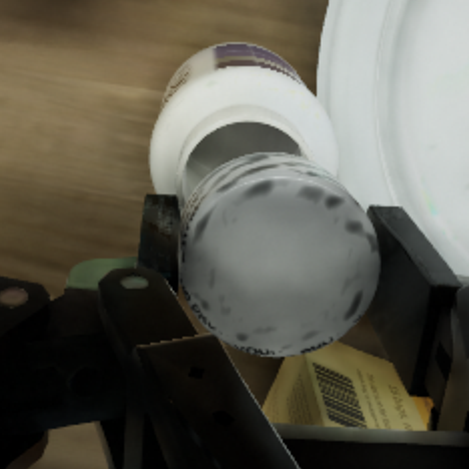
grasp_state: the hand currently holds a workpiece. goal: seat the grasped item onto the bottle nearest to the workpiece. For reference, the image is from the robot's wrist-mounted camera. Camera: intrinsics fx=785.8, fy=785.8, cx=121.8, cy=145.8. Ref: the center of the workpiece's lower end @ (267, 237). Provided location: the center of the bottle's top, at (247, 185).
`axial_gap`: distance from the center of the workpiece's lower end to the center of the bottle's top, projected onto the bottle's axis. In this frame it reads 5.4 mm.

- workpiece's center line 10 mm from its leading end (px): (274, 254)
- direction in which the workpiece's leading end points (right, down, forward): [0.05, -0.23, 0.97]
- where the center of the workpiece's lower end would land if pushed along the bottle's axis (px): (266, 229)
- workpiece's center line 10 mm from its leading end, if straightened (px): (271, 254)

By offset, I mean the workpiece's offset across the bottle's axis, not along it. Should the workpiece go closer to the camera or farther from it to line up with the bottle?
Closer

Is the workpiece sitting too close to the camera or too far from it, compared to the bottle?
Too far
